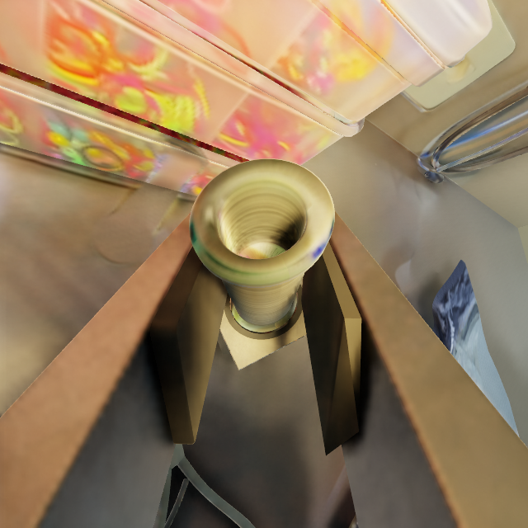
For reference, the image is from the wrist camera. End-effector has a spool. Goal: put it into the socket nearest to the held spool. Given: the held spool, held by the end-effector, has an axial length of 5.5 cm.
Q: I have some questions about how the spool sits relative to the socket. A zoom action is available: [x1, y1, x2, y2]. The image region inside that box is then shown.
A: [180, 190, 350, 360]
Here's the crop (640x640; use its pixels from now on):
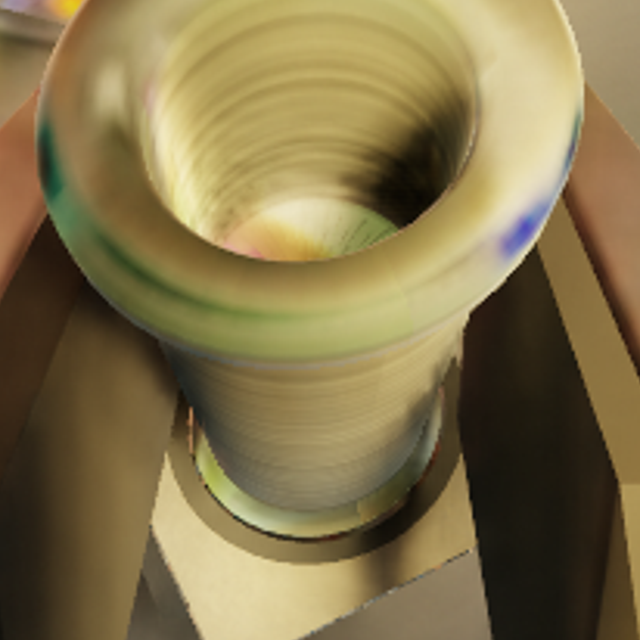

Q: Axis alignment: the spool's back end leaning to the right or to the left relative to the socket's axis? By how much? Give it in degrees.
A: 5° left

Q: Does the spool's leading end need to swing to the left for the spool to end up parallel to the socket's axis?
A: Yes

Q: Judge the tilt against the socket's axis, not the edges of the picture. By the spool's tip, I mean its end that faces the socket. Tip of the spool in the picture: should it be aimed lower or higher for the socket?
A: higher

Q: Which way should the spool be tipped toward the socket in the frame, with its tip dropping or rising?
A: rising

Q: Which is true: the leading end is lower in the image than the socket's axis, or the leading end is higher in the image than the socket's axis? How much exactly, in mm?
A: 0 mm

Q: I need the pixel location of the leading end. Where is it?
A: (315, 416)

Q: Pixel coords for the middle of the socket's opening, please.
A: (318, 418)

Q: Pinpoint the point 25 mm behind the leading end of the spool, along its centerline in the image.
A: (303, 344)

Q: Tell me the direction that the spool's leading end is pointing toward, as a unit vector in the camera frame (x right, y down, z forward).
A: [0.03, 0.29, 0.96]

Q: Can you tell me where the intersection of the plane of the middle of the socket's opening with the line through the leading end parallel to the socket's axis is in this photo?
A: (312, 419)

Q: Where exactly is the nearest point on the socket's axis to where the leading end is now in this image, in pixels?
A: (321, 416)

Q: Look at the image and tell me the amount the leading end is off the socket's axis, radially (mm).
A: 0
